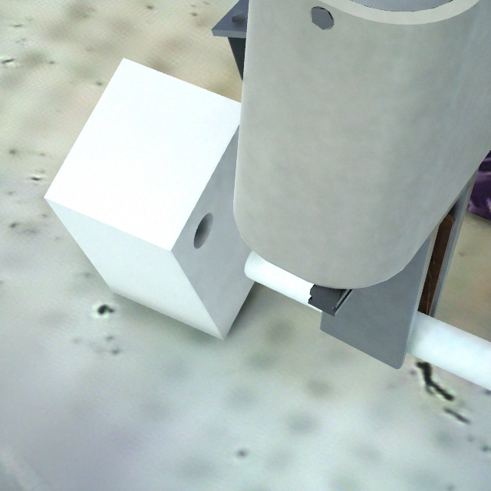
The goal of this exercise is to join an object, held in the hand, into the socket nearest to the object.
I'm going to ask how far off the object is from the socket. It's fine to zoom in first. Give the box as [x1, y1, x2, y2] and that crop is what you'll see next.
[140, 110, 340, 310]
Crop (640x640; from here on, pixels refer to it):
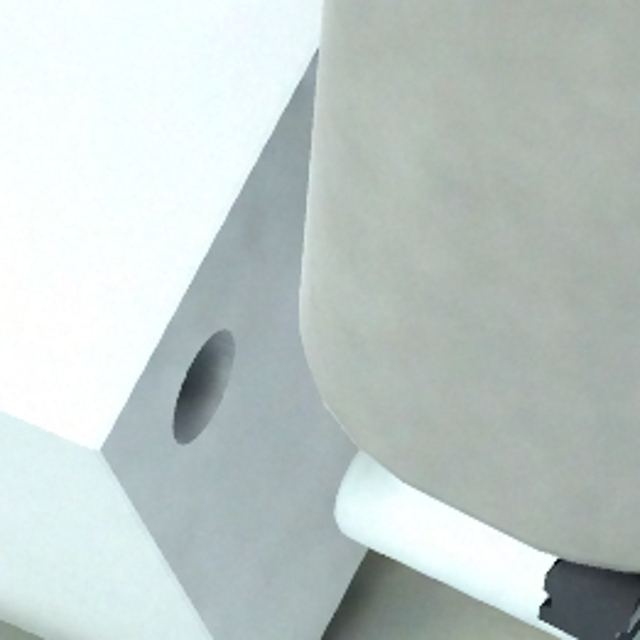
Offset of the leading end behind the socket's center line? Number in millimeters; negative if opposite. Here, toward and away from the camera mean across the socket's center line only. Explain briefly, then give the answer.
Leading end at x=354, y=482, socket at x=203, y=387
Gap along the axis ≈ 16.4 mm
Pushed straight in, it lands at x=205, y=419
Its miss has a component of 14.3 px away from the viewer
Scale that way ≈ 3.59 px/mm
Offset = 14.3 / 3.59 = 4.0 mm
Answer: 4.0
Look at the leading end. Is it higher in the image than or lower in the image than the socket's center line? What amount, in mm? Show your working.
Leading end at x=354, y=482, socket at x=203, y=387
Gap along the axis ≈ 16.4 mm
Pushed straight in, it lands at x=205, y=419
Its miss has a component of 29.5 px toward the bottom of the picture
Scale that way ≈ 10.39 px/mm
Offset = 29.5 / 10.39 = 2.8 mm
Answer: 2.8 mm lower
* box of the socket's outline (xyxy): [172, 329, 234, 445]
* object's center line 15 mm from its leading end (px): x=491, y=541
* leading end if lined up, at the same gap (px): x=353, y=449
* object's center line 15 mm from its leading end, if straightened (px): x=492, y=540
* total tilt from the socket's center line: 1 degree
